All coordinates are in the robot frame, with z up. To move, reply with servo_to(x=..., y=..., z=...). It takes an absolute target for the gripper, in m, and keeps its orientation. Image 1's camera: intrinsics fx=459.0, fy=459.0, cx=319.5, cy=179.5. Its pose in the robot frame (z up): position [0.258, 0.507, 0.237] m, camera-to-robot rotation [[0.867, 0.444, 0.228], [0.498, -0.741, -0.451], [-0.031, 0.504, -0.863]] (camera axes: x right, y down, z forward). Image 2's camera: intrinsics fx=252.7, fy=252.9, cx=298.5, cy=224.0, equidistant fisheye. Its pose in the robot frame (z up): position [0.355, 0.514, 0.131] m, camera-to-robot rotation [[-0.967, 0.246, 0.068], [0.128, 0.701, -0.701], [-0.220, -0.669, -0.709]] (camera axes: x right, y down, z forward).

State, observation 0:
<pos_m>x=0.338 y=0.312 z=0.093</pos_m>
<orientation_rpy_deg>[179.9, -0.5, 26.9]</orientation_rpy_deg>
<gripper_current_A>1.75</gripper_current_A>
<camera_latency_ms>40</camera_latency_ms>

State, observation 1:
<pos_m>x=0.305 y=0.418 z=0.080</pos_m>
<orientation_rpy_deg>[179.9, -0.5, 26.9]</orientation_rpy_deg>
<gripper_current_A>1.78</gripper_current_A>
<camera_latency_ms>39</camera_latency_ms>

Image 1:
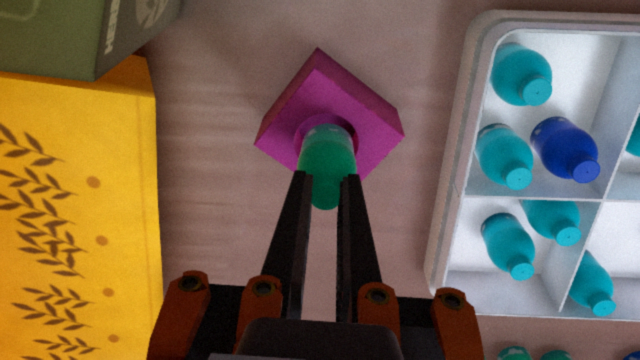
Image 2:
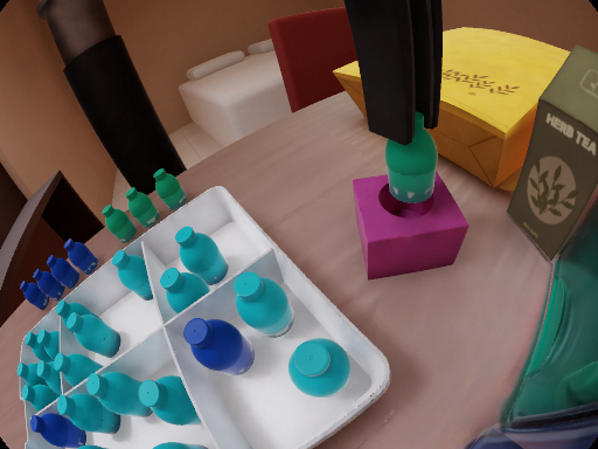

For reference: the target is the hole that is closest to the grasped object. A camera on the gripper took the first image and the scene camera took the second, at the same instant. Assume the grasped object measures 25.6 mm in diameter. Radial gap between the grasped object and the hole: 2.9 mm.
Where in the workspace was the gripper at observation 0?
x=0.338 y=0.312 z=0.093
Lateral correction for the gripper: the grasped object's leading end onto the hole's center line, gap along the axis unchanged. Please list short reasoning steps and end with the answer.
Now at x=0.305 y=0.418 z=0.080
Move by x=0.001 y=-0.003 z=0.000
x: 0.305 + 0.001 = 0.306
y: 0.418 - 0.003 = 0.415
z: 0.080 + 0.000 = 0.080
Final answer: servo_to(x=0.306, y=0.415, z=0.080)
